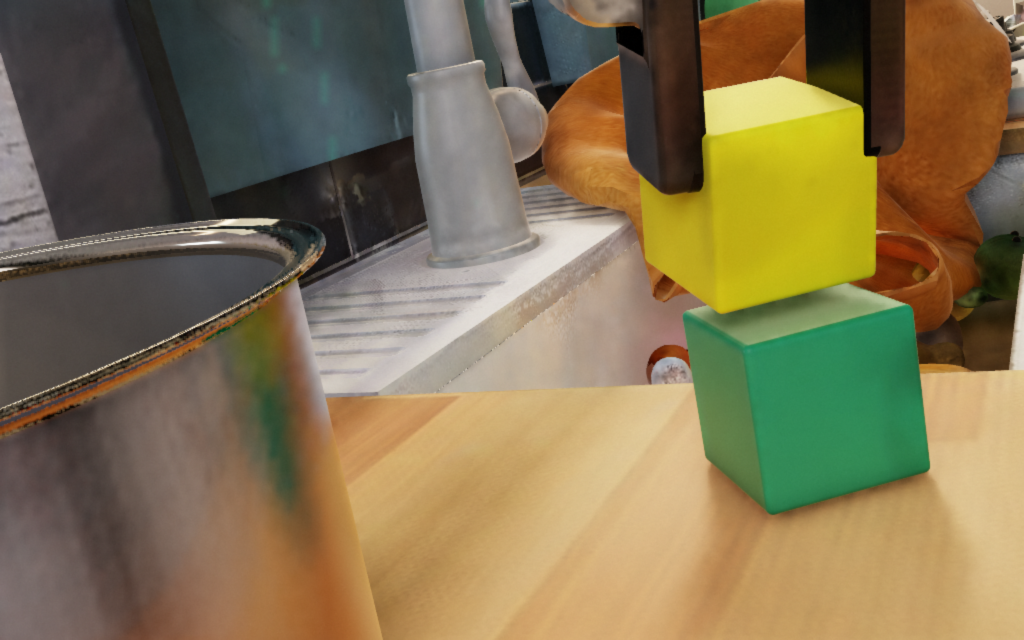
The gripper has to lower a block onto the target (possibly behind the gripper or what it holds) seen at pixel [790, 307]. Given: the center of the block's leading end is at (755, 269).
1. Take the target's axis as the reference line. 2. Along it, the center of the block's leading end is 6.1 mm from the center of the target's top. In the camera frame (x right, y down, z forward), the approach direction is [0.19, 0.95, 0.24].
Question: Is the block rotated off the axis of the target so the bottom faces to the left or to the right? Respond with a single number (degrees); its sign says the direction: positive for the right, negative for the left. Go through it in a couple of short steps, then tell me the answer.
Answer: Bottom at (755, 269)
20 mm back along its center line: (751, 158)
If it were straight, that would be at (738, 155)
The difference has a component of 12.7 px to the right
At about 6.11 px/mm, that's 12.7 / 6.11 = 2.1 mm
Its tail end leans asin(2.1 / 20) = 6° that way, so its bottom points to the left
Answer: -6

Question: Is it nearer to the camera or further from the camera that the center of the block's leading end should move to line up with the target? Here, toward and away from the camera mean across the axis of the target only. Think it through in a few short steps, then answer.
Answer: Bottom at (755, 269), target at (790, 307)
Gap along the axis ≈ 6.1 mm
Pushed straight on, it lands at (760, 302)
Its miss has a component of 8.9 px further from the camera
Scale that way ≈ 1.57 px/mm
Offset = 8.9 / 1.57 = 5.7 mm
Answer: Nearer

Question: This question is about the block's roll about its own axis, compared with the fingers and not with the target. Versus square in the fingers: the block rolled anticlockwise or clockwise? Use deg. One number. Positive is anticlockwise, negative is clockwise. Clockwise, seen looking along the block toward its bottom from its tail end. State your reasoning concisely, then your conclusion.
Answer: Across its bottom, its midline runs from (678, 287) to (829, 251)
Square in the fingers, that would run from (674, 284) to (834, 255)
So it's rolled about 8° anticlockwise
Answer: 8

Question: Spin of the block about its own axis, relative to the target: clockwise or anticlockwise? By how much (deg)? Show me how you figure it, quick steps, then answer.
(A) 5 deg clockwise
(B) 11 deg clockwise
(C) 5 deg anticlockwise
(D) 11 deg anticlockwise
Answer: Across its bottom, its midline runs from (678, 287) to (829, 251)
Matched to the target, that would run from (675, 285) to (832, 254)
So it's rolled about 5° anticlockwise
Answer: C

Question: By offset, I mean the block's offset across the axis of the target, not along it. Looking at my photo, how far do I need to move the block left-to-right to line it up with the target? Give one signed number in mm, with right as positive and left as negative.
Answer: +4.8 mm

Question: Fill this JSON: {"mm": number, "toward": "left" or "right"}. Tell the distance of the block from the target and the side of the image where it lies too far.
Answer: {"mm": 4.8, "toward": "left"}

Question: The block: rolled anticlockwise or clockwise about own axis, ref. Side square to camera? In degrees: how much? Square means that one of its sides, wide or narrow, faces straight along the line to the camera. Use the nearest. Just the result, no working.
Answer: Anticlockwise, 29 deg

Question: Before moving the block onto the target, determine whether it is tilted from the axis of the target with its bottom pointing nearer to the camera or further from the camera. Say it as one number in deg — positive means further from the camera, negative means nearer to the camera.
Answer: 8
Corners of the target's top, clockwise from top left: (680, 310), (828, 274), (913, 304), (744, 347)
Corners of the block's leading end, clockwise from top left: (643, 262), (785, 229), (878, 277), (719, 317)
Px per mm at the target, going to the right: 6.1
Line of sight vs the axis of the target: 74 deg
